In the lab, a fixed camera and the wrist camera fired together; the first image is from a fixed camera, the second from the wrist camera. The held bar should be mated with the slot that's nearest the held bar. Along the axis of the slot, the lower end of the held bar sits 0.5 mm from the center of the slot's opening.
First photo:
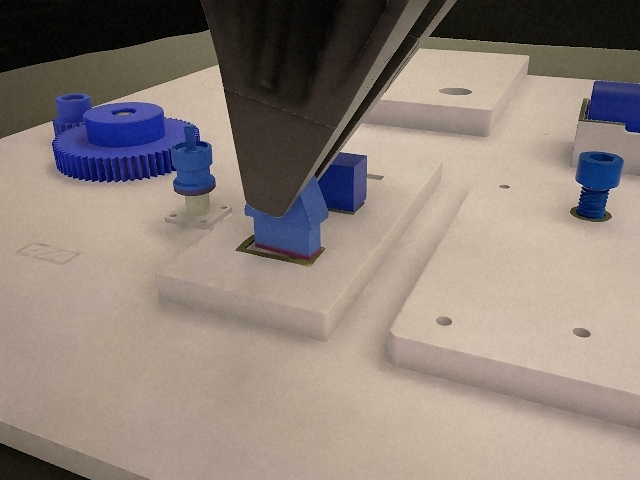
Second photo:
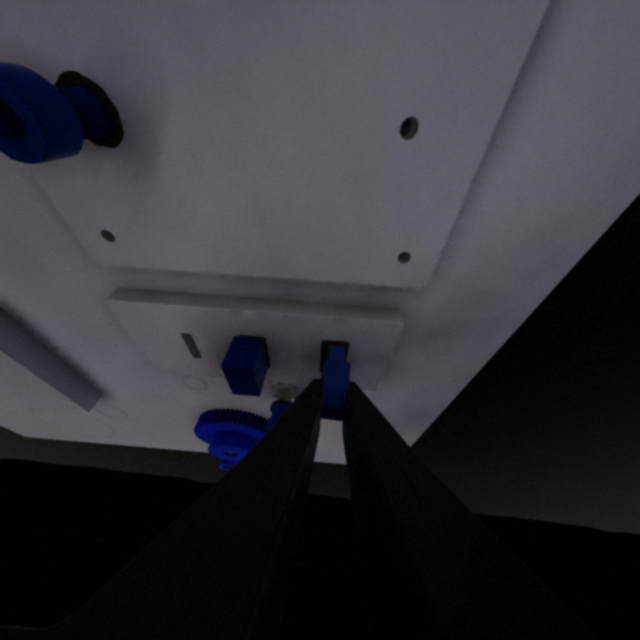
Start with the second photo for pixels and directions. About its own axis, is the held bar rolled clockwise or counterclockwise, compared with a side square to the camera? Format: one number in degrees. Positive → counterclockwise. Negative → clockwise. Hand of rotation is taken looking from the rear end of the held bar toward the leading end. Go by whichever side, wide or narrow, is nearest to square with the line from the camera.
-9
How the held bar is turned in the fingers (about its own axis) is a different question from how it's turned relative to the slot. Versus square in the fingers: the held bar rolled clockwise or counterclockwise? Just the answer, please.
Clockwise
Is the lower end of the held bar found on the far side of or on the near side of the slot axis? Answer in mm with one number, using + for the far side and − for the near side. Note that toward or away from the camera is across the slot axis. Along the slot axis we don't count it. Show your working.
The second photo: leading end at (333, 356), slot at (333, 358)
The first photo: leading end at (287, 249), slot at (279, 248)
Let g be the gap along the axis, d the offset away from the second photo's camera, and s the offset to the right in the second photo
s ≈ 0.1 mm
In the second photo it looks -1.2 mm out along the axis: 0.79 g + 0.61 d = -1.2
In the first photo it looks 2.3 mm across the axis (right is positive): -0.91 d - 0.41 s = 2.3
Solving: g = 0.5 mm, d = -2.6 mm
Answer: -2.6
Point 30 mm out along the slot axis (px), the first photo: (275, 147)
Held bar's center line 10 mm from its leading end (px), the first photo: (286, 216)
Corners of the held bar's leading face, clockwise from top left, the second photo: (330, 342), (345, 344), (336, 368), (323, 366)
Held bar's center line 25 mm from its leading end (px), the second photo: (331, 411)
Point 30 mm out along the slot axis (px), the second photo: (331, 426)
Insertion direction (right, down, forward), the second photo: [0.06, -0.68, 0.73]
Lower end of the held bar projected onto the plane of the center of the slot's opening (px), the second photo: (333, 355)
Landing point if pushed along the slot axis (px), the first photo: (287, 250)
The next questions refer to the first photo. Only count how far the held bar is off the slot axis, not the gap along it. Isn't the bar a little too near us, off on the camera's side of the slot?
Yes
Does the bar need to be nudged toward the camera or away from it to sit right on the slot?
Away from it
